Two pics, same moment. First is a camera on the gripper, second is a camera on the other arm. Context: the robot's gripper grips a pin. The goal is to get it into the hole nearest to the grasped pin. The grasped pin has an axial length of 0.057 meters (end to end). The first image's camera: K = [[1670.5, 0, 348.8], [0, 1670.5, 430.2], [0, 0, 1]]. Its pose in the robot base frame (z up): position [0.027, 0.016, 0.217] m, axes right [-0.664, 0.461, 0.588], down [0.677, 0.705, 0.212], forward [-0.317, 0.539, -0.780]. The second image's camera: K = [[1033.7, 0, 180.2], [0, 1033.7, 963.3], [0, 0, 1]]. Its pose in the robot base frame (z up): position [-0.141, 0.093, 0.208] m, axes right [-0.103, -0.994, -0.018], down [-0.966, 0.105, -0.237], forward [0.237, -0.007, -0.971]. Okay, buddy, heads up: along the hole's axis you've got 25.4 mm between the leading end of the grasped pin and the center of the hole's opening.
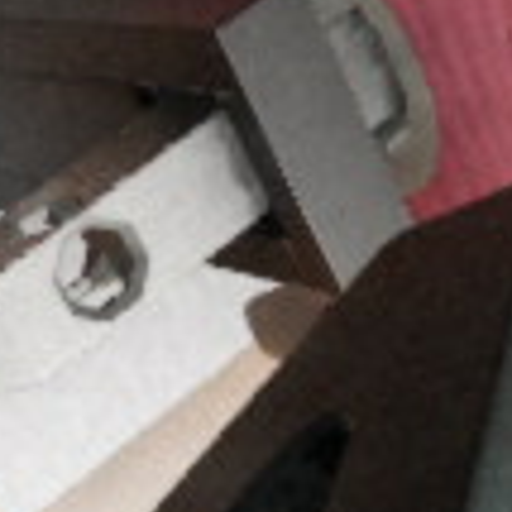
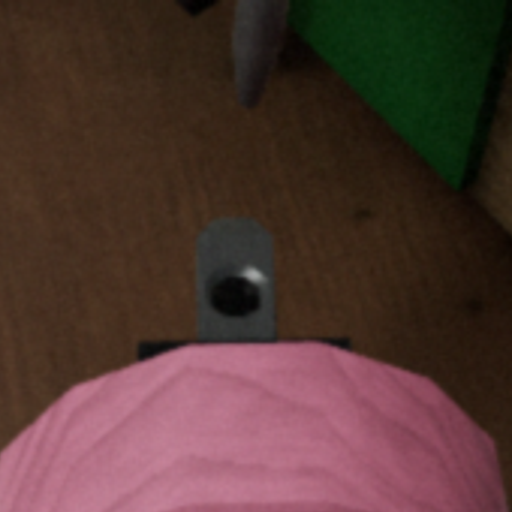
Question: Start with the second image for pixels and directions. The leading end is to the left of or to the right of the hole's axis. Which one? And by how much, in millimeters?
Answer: 0.5 mm right
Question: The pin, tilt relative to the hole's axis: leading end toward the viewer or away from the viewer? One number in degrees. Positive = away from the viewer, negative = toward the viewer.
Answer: -10
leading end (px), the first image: (258, 310)
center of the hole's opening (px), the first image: (102, 269)
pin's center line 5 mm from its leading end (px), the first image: (282, 320)
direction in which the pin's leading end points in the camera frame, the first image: [-0.41, -0.21, 0.89]
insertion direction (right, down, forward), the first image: [-0.59, -0.21, 0.78]
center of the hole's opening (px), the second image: (236, 291)
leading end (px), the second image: (247, 104)
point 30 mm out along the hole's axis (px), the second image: (245, 62)
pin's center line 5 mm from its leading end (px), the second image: (255, 53)
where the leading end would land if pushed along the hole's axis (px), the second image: (239, 290)
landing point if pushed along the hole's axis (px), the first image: (99, 265)
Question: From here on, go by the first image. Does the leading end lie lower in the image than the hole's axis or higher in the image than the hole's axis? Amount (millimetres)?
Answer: 0.3 mm higher
